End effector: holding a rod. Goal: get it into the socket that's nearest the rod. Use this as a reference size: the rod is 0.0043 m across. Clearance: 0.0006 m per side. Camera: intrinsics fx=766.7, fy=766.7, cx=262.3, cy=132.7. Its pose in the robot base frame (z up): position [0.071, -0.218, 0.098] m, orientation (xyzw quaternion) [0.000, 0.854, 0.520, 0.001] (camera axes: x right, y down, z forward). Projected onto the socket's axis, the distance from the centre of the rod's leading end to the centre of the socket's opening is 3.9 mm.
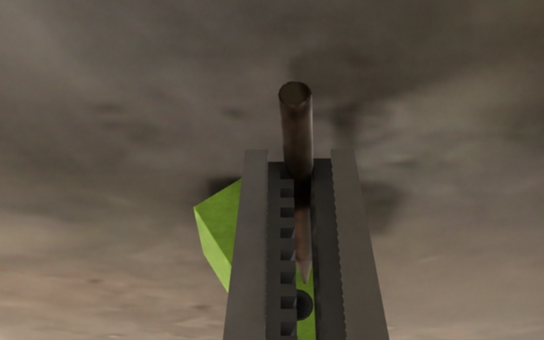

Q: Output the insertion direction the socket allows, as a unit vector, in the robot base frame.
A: [0.00, 1.00, 0.00]
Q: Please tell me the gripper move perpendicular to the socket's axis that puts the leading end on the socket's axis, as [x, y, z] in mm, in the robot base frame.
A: [1.5, 0.0, 3.6]
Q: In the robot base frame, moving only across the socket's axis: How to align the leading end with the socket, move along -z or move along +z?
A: +z
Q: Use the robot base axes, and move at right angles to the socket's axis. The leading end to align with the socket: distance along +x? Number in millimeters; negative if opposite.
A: +1.5
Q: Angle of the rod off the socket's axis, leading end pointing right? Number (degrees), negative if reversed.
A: +5
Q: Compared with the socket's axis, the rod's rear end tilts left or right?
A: Left
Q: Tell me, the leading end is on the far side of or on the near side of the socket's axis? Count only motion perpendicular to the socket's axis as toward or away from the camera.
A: Far side
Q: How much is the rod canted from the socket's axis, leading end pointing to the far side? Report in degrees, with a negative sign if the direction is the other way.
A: -5
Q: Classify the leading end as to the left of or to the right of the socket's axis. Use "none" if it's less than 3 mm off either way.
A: none
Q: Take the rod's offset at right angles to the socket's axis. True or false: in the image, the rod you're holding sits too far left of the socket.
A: False
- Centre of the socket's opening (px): (297, 304)
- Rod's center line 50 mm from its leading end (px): (298, 153)
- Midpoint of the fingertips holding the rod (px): (299, 183)
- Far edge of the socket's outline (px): (299, 291)
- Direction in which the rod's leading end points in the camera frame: [0.07, 0.54, 0.84]
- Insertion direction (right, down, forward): [0.00, 0.46, 0.89]
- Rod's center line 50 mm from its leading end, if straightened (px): (321, 183)
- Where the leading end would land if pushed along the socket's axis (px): (304, 287)
